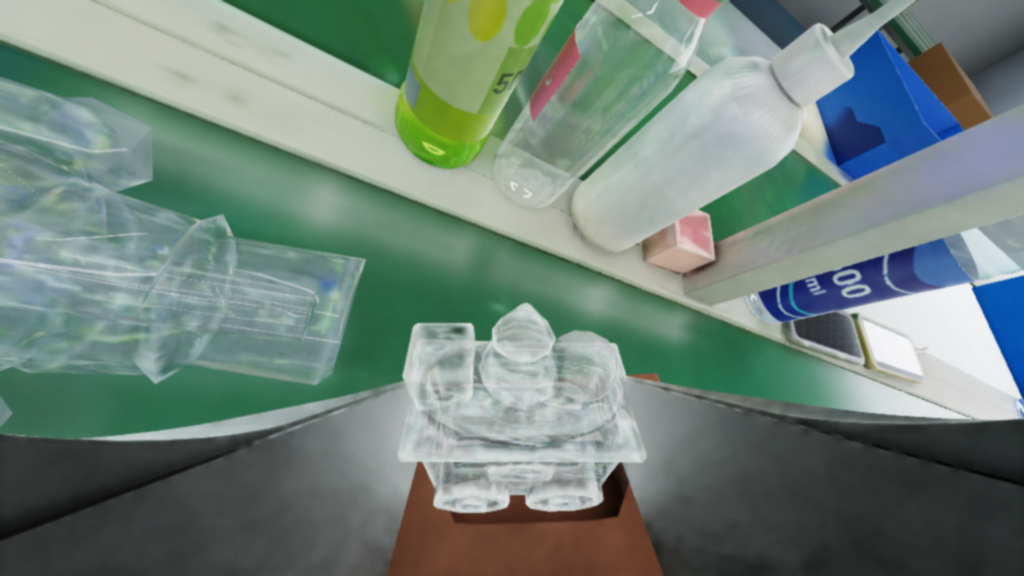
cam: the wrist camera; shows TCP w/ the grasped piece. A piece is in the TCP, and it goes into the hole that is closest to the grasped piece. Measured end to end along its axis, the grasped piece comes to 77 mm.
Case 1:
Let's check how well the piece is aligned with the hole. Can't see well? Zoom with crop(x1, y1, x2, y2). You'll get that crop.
crop(300, 86, 790, 576)
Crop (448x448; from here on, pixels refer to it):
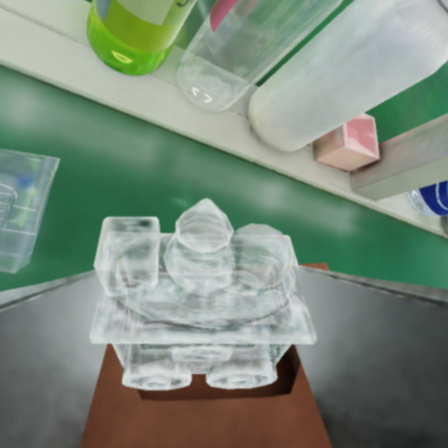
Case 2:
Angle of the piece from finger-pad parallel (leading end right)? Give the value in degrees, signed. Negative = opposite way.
1
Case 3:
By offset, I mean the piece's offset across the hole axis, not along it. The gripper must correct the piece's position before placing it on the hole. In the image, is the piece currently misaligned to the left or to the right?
To the left
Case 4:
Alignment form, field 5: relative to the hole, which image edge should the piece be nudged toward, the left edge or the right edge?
Right edge
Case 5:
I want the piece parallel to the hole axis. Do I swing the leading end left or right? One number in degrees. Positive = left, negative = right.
-3
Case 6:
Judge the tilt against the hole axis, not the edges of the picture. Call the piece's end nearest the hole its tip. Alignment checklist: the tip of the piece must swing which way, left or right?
right
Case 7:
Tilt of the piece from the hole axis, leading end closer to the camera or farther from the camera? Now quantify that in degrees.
farther, 10°
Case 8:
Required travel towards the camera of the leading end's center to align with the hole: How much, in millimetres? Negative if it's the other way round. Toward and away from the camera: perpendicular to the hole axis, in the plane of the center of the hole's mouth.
0.9
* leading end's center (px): (197, 339)
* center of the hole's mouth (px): (212, 346)
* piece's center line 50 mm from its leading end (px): (198, 271)
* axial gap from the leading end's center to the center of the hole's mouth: 3.8 mm
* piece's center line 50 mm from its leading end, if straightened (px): (188, 245)
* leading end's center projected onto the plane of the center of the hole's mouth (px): (198, 344)
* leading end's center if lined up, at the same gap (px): (212, 340)
